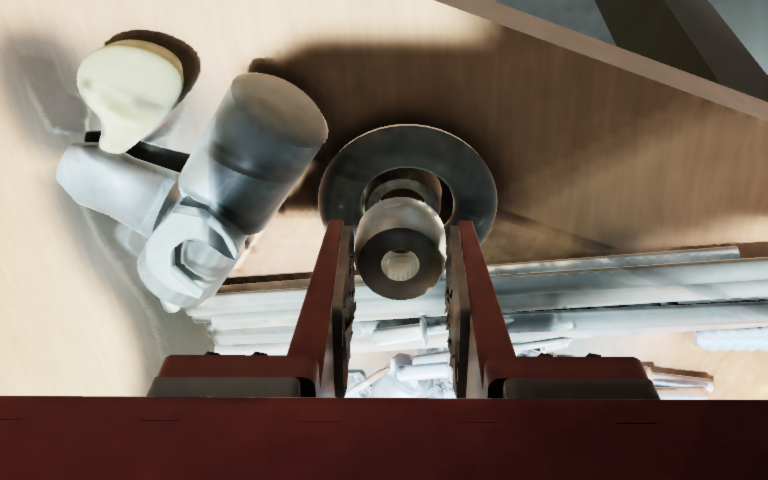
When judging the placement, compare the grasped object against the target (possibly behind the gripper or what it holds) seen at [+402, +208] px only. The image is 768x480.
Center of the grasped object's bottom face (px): x=400, y=236
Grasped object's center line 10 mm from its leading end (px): x=400, y=256
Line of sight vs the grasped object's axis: 29.0°

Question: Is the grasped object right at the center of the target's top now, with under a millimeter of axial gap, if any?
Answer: No
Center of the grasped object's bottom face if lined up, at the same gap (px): x=400, y=264
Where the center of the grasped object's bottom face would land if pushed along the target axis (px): x=402, y=182

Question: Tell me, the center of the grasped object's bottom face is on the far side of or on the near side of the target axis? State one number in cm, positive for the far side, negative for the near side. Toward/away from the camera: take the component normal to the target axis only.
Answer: -0.90

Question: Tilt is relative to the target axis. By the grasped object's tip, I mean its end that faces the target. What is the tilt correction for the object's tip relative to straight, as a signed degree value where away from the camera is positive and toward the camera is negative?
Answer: -7.4°
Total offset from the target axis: 0.90 cm
